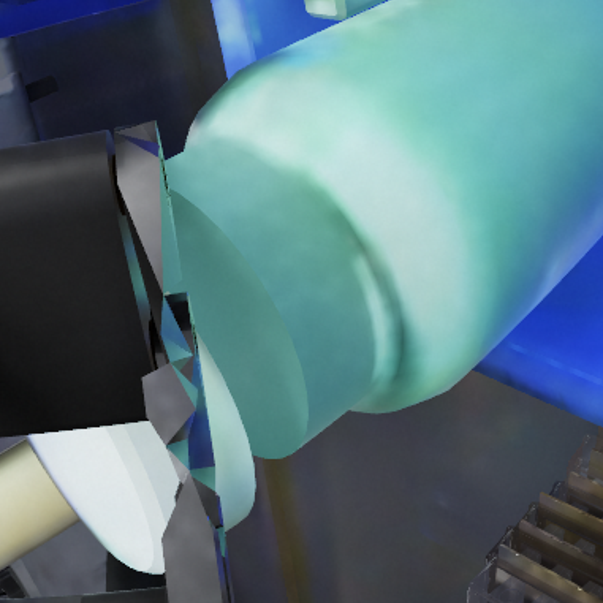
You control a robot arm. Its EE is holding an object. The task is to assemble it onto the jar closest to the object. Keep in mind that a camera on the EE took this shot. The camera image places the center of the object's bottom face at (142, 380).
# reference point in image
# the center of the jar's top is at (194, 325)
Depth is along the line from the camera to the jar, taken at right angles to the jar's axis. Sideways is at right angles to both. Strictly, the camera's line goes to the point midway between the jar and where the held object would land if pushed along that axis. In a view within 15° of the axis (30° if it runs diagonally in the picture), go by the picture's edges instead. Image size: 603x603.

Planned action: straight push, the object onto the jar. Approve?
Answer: No. Shift the object 4 mm toward the top of the picture and 10 mm nearer to the camera. Then guide it straight on.
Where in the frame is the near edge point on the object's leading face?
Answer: (204, 344)
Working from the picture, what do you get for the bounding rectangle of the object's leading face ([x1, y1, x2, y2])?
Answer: [53, 222, 255, 523]
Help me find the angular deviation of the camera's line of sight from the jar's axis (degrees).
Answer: 67
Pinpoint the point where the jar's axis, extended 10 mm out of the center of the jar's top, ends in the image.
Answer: (151, 351)
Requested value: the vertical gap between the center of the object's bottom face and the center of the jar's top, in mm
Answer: 11
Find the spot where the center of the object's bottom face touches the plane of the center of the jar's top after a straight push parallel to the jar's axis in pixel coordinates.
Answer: (187, 351)
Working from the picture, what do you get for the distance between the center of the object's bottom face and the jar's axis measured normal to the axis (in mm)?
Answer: 10
